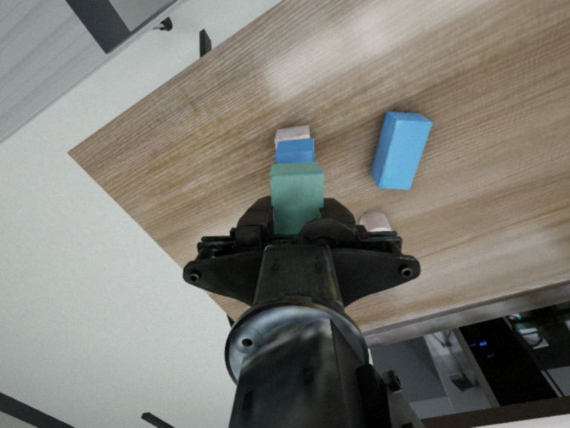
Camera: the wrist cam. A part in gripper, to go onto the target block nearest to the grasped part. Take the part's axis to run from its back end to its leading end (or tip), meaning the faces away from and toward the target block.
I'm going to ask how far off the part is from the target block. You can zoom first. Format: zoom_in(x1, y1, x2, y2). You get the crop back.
zoom_in(170, 70, 370, 270)
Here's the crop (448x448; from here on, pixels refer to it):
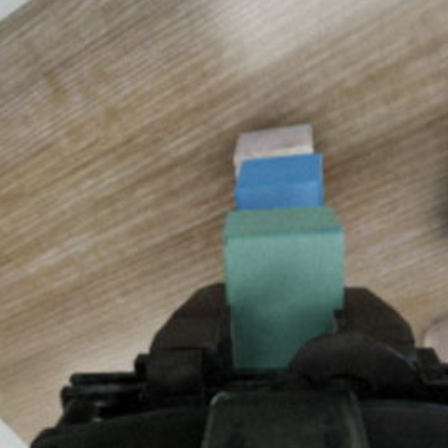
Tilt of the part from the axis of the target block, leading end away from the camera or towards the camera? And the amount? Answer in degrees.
11° away
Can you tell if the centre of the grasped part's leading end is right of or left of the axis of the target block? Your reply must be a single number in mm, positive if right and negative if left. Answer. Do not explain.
-0.2
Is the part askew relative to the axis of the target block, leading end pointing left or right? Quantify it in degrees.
1° left
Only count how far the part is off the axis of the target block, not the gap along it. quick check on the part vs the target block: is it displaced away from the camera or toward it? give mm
toward the camera, 4.5 mm
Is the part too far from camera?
No
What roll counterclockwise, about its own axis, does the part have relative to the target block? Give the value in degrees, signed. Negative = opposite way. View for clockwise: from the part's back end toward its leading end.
-3
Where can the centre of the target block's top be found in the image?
(284, 268)
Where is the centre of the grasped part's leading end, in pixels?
(283, 308)
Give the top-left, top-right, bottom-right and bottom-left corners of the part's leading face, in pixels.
(227, 209), (332, 205), (332, 396), (239, 398)
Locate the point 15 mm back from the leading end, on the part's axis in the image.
(283, 327)
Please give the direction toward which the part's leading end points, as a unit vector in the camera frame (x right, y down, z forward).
[0.04, -0.38, 0.92]
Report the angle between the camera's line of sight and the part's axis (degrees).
21
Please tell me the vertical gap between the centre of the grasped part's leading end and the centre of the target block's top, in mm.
34.2
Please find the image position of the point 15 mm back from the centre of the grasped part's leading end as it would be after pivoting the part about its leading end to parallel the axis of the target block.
(282, 336)
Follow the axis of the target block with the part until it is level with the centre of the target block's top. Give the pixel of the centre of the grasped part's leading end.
(284, 256)
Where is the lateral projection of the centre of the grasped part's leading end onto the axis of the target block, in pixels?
(283, 320)
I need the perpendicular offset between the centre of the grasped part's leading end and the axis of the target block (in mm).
4.5
